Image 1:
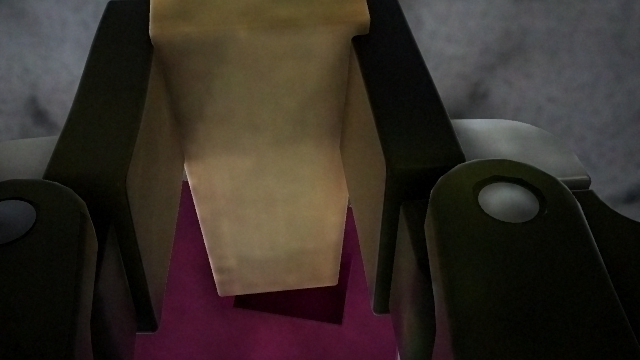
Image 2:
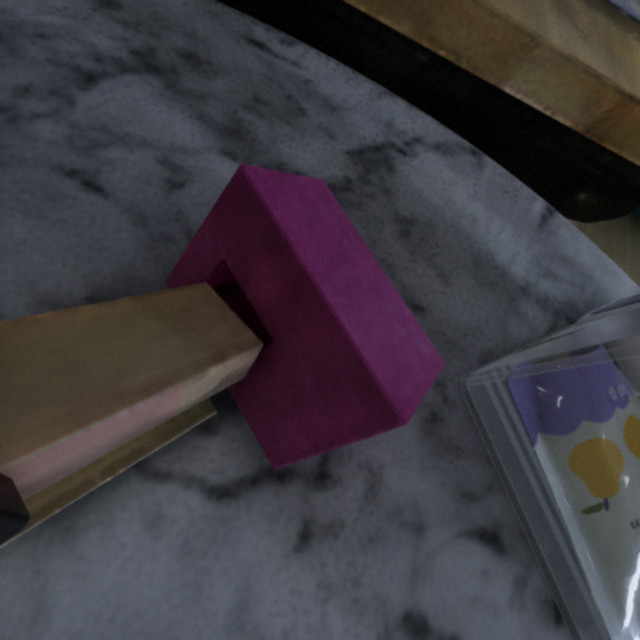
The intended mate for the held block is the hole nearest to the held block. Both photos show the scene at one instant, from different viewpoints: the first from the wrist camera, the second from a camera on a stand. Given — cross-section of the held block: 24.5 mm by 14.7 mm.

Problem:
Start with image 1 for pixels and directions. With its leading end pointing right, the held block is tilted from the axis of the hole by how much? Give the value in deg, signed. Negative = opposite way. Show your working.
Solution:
Leading end at (276, 259)
50 mm back along its center line: (265, 111)
If it were straight, that would be at (270, 111)
The difference has a component of 4.7 px left
At about 6.86 px/mm, that's 4.7 / 6.86 = 0.7 mm
Its back end leans asin(0.7 / 50) = 1° that way, so its leading end points right
Final answer: 1

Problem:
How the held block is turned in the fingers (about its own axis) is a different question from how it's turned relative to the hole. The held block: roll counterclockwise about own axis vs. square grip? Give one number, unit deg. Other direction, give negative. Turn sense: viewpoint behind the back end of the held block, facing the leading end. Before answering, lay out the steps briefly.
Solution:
Across its leading end, its midline runs from (217, 265) to (333, 254)
Square in the fingers, that would run from (217, 263) to (333, 256)
So it's rolled about 2° counterclockwise
Final answer: 2

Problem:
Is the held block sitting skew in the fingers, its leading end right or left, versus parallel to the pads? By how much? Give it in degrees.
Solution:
0°

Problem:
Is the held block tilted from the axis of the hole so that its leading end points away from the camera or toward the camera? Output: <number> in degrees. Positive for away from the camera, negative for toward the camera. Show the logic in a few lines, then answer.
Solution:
Leading end at (276, 259)
50 mm back along its center line: (265, 111)
If it were straight, that would be at (270, 111)
The difference has a component of 0.5 px away from the camera
At about 5.39 px/mm, that's 0.5 / 5.39 = 0.1 mm
Its back end leans asin(0.1 / 50) = 0° that way
Final answer: 0

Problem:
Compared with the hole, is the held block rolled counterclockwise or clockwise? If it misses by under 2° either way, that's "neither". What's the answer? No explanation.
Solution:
Counterclockwise

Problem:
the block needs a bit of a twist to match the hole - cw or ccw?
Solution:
cw

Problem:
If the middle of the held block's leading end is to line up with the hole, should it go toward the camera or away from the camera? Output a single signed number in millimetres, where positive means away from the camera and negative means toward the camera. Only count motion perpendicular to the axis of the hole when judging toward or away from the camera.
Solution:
-3.1

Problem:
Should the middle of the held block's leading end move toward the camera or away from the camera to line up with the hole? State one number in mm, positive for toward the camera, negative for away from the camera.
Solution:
3.1
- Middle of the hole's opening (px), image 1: (287, 278)
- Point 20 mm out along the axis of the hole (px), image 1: (287, 234)
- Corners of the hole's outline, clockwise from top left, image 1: (235, 234), (353, 253), (343, 325), (217, 304)
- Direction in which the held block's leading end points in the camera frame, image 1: [-0.03, 0.54, 0.84]
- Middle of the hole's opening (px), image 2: (233, 314)
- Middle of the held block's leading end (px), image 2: (225, 330)
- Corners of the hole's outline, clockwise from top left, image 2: (223, 257), (274, 341), (242, 366), (197, 290)
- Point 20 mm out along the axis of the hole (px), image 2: (164, 334)
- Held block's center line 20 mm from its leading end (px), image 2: (155, 355)
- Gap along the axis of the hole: 2.8 mm
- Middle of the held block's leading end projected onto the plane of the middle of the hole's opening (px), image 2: (233, 327)
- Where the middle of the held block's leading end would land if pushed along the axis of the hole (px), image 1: (276, 265)
